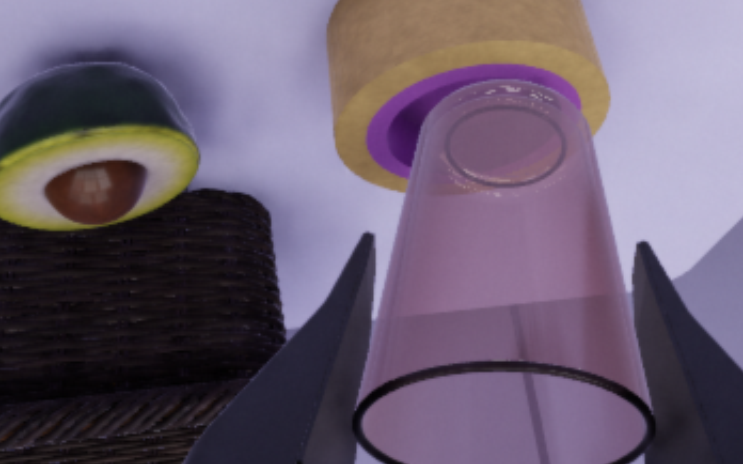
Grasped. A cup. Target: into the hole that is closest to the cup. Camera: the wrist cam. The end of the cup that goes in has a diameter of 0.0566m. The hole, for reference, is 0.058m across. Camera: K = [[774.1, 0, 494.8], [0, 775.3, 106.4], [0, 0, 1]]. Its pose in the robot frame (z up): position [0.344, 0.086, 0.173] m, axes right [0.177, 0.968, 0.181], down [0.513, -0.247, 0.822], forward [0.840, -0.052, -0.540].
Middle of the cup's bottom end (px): (505, 134)
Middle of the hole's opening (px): (475, 130)
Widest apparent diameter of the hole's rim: 178 px
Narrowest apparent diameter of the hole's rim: 92 px
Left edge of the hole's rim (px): (388, 148)
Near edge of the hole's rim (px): (463, 80)
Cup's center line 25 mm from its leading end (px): (505, 197)
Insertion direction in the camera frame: [-0.18, -0.82, 0.54]
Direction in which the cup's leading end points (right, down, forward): [0.02, -0.71, 0.70]
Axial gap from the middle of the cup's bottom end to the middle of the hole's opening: 7 mm
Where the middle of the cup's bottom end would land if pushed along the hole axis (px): (501, 115)
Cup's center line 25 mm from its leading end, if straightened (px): (521, 205)
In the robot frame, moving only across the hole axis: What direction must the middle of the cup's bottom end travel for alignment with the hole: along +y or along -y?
-y
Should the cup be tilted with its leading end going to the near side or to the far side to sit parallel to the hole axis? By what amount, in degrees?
13° to the near side
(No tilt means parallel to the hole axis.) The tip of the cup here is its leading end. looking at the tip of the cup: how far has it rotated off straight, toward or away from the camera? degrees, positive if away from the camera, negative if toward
+13°
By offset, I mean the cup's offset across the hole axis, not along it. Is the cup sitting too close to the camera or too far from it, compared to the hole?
Too close
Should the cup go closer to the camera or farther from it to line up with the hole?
Farther
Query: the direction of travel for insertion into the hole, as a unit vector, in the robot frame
[0.00, 0.00, -1.00]
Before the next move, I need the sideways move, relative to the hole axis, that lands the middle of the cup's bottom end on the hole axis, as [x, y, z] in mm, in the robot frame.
[4.9, -9.6, 0.0]
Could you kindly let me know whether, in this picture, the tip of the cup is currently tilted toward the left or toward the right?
The tip is tilted toward the right.
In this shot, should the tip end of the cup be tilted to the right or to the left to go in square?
It should be tilted to the left.
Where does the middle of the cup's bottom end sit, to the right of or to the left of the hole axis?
Right
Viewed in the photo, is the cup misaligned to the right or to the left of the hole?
Right
